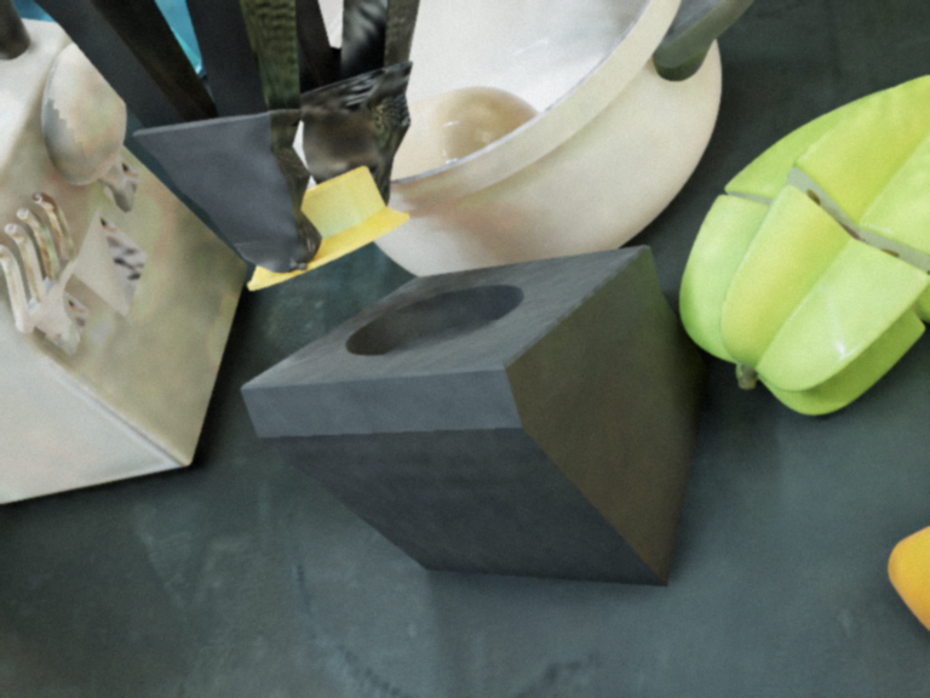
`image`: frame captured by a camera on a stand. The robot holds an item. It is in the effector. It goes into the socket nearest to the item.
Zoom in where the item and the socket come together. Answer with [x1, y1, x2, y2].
[60, 80, 560, 580]
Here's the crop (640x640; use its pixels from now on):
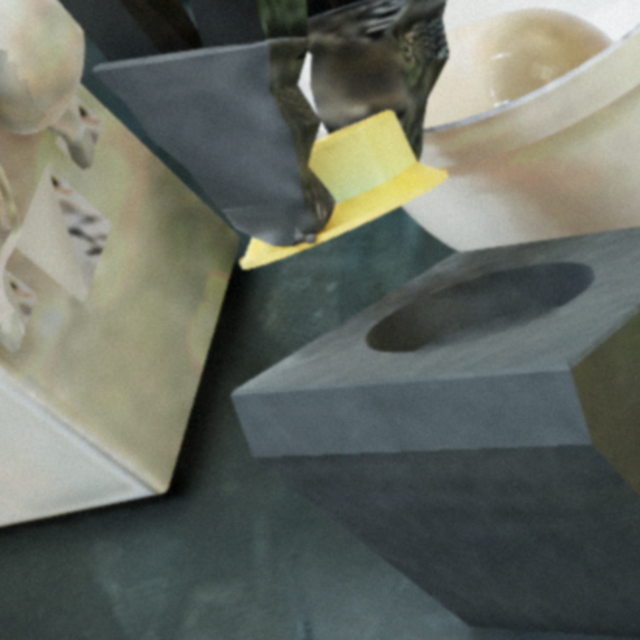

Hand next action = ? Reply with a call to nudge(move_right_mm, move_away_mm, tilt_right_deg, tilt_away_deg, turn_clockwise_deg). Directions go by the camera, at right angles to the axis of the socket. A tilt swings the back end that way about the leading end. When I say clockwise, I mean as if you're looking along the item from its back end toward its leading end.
nudge(15.6, -7.6, 7, -4, 0)

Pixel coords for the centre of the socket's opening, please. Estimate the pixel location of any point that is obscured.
(480, 305)

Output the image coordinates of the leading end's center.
(345, 221)

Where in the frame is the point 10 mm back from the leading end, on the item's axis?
(317, 160)

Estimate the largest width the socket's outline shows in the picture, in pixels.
240 px

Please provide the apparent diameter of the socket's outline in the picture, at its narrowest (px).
59 px

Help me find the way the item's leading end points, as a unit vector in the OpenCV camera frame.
[0.40, 0.89, 0.21]

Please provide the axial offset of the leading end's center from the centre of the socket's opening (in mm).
17.1 mm

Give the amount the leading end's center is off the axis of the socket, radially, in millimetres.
17.3 mm
